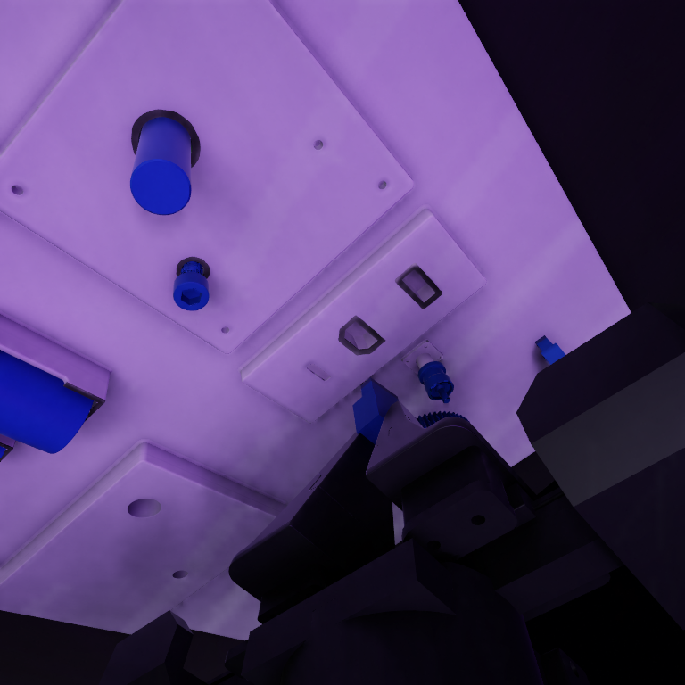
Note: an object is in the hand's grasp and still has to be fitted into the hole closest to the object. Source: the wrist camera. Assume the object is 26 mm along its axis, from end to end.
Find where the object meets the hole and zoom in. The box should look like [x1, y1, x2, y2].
[280, 300, 440, 460]
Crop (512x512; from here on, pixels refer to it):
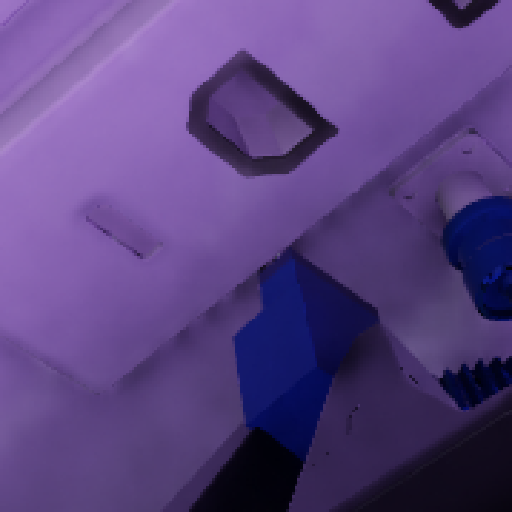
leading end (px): (313, 296)
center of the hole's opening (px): (254, 122)
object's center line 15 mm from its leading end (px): (329, 372)
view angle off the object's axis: 40 degrees
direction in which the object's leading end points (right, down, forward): [-0.08, -0.56, 0.83]

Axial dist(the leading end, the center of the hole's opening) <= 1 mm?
no
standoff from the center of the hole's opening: 36.0 mm
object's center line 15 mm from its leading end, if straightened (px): (347, 377)

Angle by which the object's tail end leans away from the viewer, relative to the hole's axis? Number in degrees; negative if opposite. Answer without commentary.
-7

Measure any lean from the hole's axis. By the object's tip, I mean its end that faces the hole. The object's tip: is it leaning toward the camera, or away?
away

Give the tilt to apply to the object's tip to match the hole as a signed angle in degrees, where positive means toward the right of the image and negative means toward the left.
-7°
